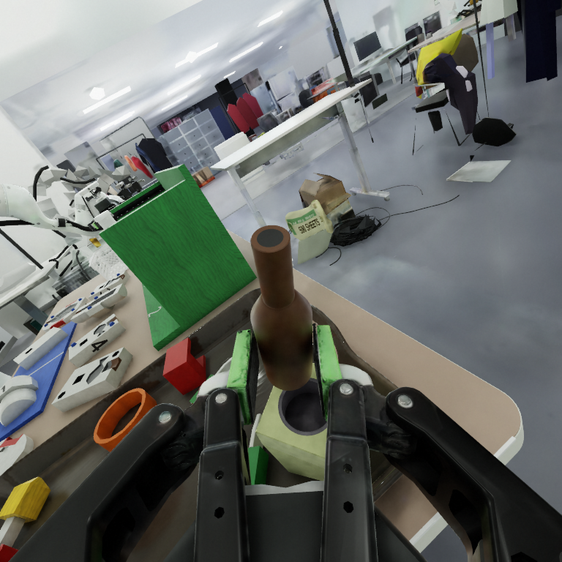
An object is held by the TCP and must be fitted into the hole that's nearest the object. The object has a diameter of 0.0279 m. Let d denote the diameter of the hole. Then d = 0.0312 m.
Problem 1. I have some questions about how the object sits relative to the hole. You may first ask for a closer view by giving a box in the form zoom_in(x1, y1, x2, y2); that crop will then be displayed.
zoom_in(130, 190, 420, 480)
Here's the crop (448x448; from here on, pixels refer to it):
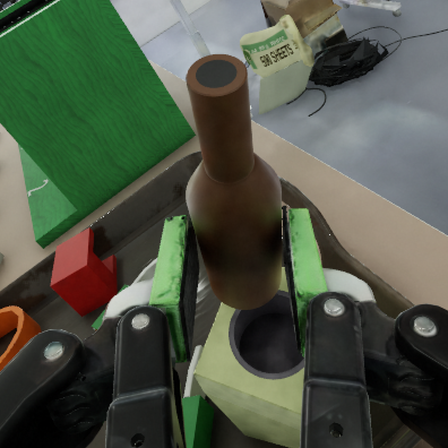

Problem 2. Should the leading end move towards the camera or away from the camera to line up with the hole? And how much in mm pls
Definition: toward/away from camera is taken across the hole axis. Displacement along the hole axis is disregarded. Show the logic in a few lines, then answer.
Leading end at x=245, y=274, hole at x=272, y=331
Gap along the axis ≈ 23.5 mm
Pushed straight in, it lands at x=250, y=299
Its miss has a component of 35.8 px away from the camera
Scale that way ≈ 2.41 px/mm
Offset = 35.8 / 2.41 = 14.9 mm
=> towards, 14.9 mm

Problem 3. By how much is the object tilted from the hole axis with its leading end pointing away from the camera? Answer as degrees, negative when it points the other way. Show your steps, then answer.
If it were straight, the object would be seen about 27° from end-on
It's seen about 24° from end-on
Its tail end leans 27 - 24 = 3° towards the camera, so its leading end points away from the camera
=> 3

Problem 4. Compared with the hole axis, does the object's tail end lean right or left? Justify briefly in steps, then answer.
Leading end at x=245, y=274
50 mm back along its center line: x=235, y=205
If it were straight, that would be at x=229, y=200
The difference has a component of 4.9 px right
At about 3.27 px/mm, that's 4.9 / 3.27 = 1.5 mm
Its tail end leans asin(1.5 / 50) = 2° that way, so its leading end points left
=> right
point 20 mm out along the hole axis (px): x=269, y=312
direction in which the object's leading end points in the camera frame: [0.08, 0.64, 0.77]
